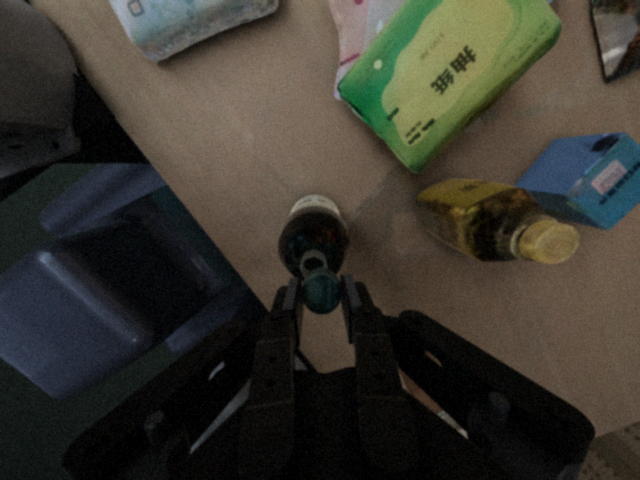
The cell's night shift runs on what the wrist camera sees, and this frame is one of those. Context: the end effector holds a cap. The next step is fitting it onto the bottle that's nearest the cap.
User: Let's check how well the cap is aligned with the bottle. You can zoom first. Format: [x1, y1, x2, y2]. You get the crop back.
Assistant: [270, 230, 370, 330]
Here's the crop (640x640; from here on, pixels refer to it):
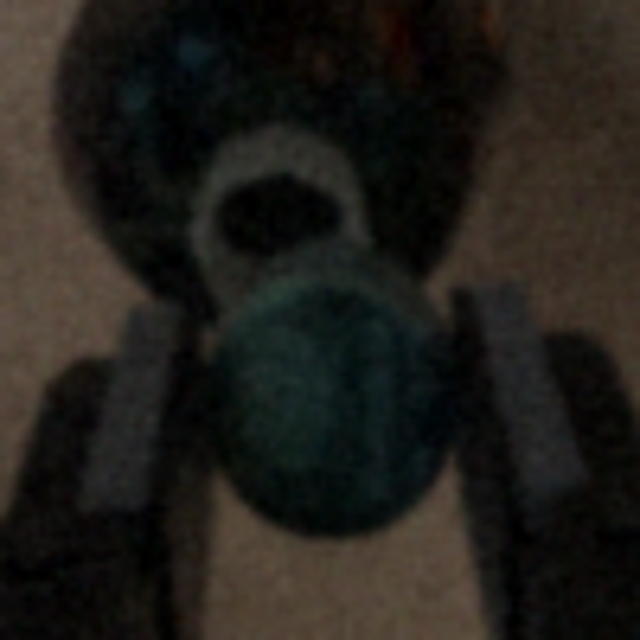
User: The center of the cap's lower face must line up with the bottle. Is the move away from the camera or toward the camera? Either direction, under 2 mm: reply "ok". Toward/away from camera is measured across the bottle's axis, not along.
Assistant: Toward
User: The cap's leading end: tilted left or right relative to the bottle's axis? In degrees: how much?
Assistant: Right, 1 degree
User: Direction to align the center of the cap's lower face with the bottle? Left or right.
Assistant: Left
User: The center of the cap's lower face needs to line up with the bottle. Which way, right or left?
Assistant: Left
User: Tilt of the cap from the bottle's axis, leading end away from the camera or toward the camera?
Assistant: Away
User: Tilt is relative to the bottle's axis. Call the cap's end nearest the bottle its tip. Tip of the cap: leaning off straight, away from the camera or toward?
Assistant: Away
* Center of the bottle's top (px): (279, 242)
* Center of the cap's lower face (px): (329, 362)
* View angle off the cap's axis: 17 degrees
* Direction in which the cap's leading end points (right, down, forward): [0.01, -0.10, 0.99]
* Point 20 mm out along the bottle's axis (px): (276, 325)
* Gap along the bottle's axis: 21.7 mm
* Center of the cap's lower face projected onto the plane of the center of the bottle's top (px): (326, 269)
